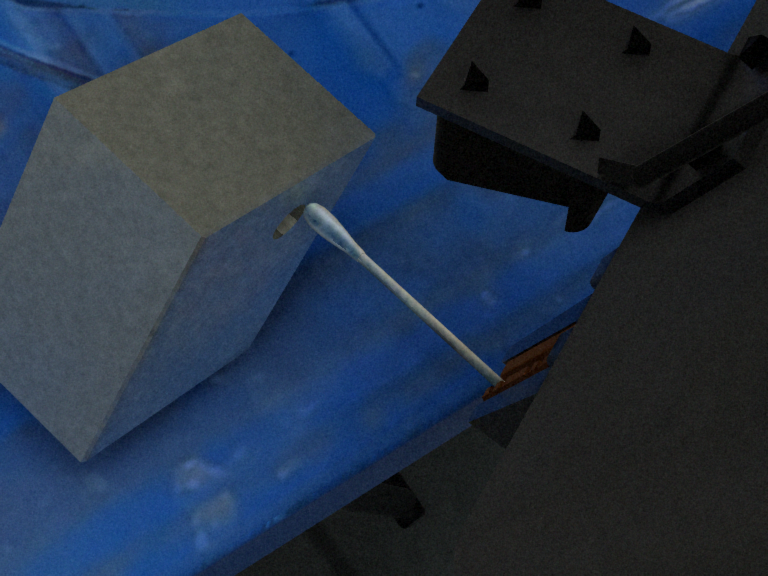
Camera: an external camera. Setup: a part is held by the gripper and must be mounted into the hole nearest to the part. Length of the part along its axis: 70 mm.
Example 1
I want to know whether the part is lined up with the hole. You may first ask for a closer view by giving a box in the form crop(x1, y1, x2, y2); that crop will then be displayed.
crop(270, 110, 480, 320)
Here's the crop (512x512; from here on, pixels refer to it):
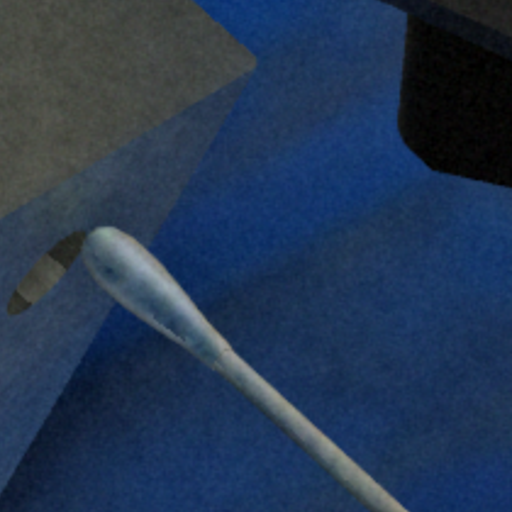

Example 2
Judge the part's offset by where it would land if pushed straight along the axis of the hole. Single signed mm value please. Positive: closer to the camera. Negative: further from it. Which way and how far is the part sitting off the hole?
2.7

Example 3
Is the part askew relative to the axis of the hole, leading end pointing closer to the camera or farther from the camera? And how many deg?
7 deg farther

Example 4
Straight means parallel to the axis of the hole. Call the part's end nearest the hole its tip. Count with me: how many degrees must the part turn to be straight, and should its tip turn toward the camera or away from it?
7 degrees, toward the camera.
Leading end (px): [89, 236]
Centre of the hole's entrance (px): [46, 273]
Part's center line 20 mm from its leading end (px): [268, 400]
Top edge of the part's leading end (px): [106, 218]
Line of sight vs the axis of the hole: 76 deg
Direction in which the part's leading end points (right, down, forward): [-0.70, -0.64, 0.31]
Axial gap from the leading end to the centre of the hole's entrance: 1.3 mm
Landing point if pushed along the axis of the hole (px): [78, 226]
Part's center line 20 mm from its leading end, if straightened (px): [273, 406]
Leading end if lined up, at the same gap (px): [57, 283]
